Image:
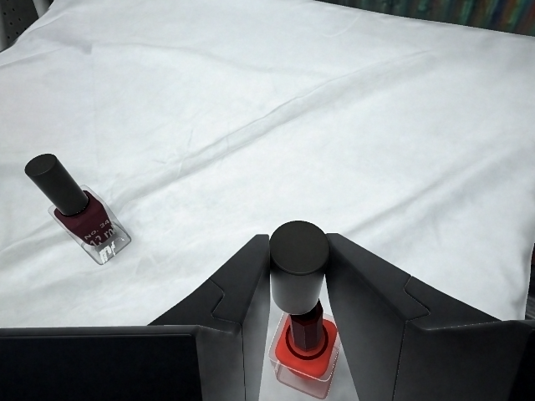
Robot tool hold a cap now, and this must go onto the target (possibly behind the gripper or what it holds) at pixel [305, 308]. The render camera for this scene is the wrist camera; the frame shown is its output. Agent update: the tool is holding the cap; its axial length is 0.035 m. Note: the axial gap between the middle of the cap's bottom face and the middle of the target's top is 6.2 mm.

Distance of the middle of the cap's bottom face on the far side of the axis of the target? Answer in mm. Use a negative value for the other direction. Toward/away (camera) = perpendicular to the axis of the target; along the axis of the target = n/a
3.9
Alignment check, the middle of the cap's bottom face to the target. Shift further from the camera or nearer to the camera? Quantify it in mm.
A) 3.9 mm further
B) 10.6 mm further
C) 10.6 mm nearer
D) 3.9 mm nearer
D
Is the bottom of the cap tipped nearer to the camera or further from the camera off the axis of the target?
Further
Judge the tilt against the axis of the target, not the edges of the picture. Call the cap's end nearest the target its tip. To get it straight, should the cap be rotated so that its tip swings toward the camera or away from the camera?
Toward the camera
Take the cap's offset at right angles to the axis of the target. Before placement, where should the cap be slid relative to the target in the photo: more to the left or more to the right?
It should be slid more to the right.
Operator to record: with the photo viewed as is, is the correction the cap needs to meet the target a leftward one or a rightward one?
Rightward
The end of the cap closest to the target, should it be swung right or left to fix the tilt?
It should be swung right.
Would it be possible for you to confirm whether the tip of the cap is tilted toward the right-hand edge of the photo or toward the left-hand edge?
It is tilted toward the left-hand edge.
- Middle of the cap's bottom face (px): [295, 291]
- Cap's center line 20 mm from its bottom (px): [297, 267]
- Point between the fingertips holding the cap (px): [291, 250]
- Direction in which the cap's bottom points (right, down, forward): [0.04, 0.57, 0.82]
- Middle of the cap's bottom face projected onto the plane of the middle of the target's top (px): [296, 298]
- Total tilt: 6°
